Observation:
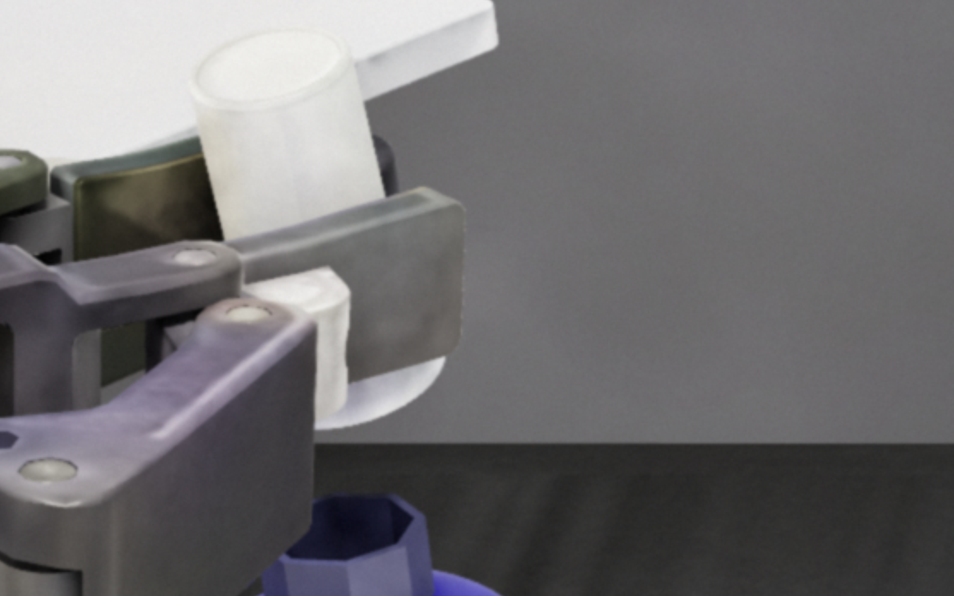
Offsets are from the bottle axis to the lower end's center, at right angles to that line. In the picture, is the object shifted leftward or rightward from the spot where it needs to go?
It's shifted rightward.
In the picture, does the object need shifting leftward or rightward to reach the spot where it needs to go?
It needs shifting leftward.
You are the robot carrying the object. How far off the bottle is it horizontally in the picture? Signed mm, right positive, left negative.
+3.0 mm
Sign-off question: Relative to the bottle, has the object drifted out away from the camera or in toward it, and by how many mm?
In toward the camera, 1.3 mm
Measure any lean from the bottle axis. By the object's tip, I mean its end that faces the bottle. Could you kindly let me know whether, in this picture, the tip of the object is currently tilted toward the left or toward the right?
The tip is tilted toward the right.
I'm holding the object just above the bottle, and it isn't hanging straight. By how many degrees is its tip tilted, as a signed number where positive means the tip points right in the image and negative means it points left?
5°
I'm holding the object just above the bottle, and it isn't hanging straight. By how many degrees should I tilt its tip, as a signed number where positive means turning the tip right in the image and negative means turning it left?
-5°
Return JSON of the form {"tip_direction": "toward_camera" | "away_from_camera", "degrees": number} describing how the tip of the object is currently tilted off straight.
{"tip_direction": "away_from_camera", "degrees": 8}
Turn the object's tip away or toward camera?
toward
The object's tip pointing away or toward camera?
away
